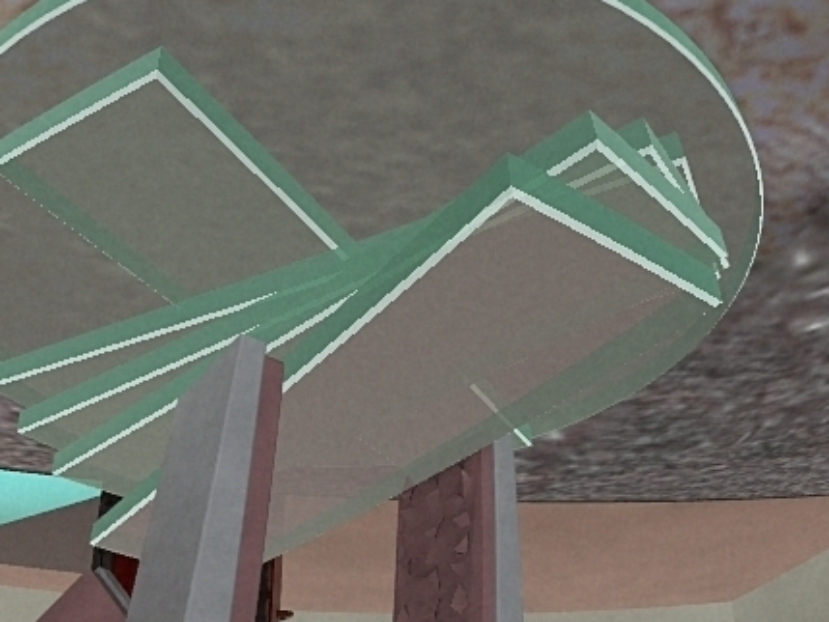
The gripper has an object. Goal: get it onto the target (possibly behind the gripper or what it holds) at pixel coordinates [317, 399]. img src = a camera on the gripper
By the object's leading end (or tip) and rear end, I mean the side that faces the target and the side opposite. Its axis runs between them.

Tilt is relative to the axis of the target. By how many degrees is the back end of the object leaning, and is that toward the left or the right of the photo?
4°, toward the left.
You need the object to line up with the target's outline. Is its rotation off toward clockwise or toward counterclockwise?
It's off toward counterclockwise.
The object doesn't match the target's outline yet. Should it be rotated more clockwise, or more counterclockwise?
It should be rotated more clockwise.
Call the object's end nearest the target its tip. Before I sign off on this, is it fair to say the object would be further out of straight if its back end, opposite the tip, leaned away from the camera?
No
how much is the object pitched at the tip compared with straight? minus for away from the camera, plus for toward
-3°
